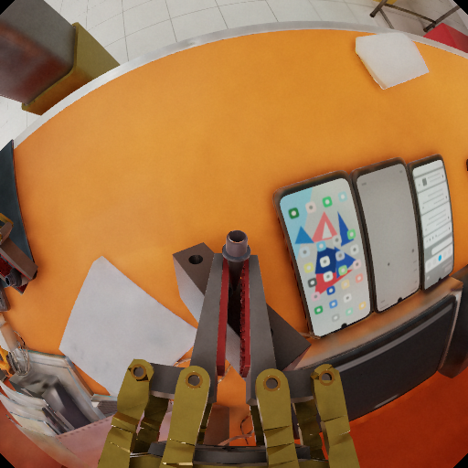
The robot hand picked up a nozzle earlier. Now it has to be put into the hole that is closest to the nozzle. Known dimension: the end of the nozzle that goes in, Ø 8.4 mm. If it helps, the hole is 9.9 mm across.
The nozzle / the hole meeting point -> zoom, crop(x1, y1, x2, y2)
crop(180, 220, 280, 320)
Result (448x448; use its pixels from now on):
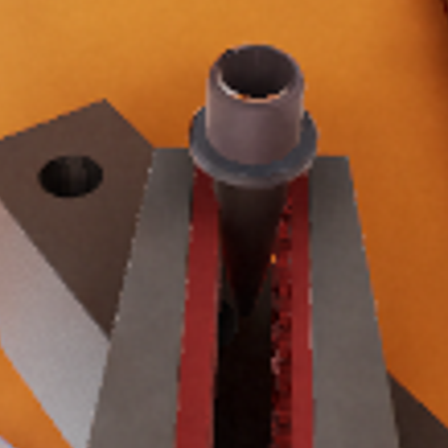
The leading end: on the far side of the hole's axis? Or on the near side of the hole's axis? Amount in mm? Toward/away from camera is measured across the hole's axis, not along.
0 mm
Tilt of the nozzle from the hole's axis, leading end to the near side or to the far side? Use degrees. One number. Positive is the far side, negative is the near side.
7
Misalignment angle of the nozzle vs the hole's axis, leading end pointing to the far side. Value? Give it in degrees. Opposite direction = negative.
7
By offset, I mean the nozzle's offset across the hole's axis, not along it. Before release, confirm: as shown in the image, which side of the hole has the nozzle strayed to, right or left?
Right
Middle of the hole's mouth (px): (201, 322)
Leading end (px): (244, 309)
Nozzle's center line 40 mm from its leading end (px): (255, 85)
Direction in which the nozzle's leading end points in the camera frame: [-0.03, 0.74, 0.67]
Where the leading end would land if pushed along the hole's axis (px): (243, 322)
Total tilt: 7 deg
